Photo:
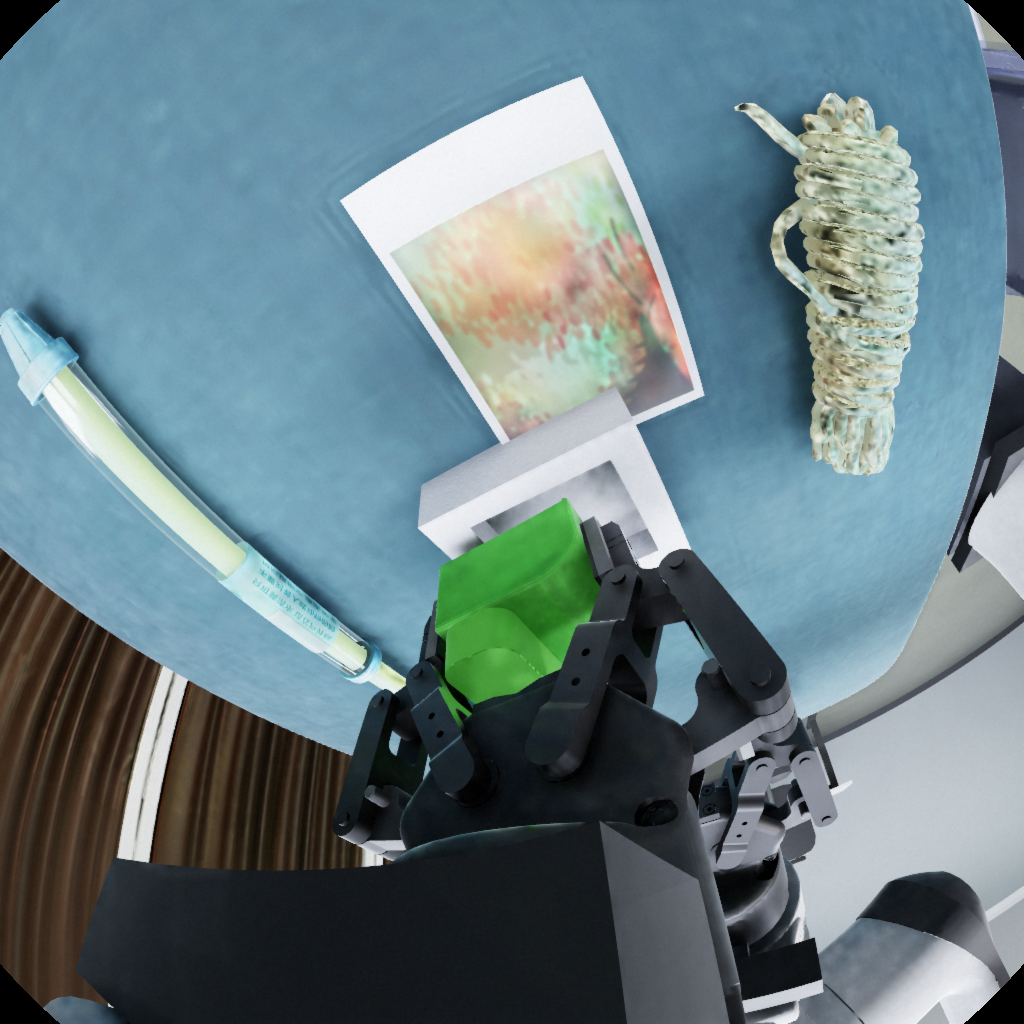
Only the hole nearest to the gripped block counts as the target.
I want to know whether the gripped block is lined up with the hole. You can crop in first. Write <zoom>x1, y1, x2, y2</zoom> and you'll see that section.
<zoom>280, 330, 790, 840</zoom>
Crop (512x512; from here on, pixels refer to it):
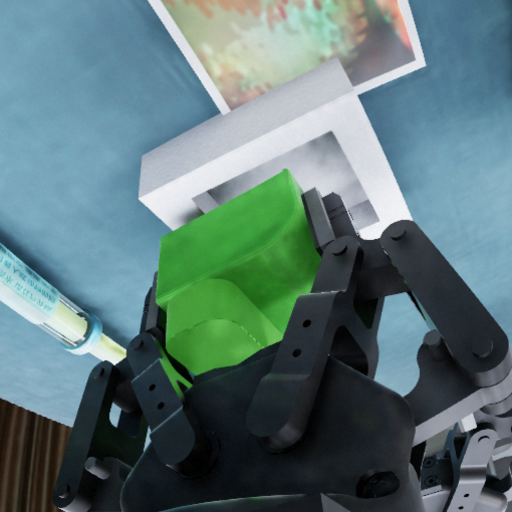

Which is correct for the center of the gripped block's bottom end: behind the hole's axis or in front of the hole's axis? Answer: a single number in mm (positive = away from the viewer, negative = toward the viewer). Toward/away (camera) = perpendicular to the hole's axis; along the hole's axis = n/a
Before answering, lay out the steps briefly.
Leading end at (258, 251), hole at (292, 210)
Gap along the axis ≈ 13.5 mm
Pushed straight in, it lands at (255, 228)
Its miss has a component of 10.5 px away from the viewer
Scale that way ≈ 1.44 px/mm
Offset = 10.5 / 1.44 = 7.3 mm
So: 7.3

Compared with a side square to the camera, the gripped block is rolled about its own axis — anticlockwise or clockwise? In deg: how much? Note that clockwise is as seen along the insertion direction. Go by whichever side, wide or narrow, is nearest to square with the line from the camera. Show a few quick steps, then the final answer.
Across its leading end, its midline runs from (200, 281) to (321, 218)
Square to the camera, that would run from (189, 263) to (328, 239)
So it's rolled about 23° anticlockwise
So: Anticlockwise, 23°

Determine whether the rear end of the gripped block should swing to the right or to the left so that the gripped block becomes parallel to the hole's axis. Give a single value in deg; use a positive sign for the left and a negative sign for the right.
1

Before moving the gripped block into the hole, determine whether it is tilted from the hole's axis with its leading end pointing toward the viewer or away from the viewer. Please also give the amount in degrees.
Away, 11°

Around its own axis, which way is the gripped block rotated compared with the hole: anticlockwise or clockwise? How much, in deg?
Anticlockwise, 1°
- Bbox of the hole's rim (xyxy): [190, 130, 380, 271]
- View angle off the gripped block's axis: 41°
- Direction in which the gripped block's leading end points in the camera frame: [-0.06, -0.53, 0.84]
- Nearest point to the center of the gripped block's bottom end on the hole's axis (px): (297, 233)
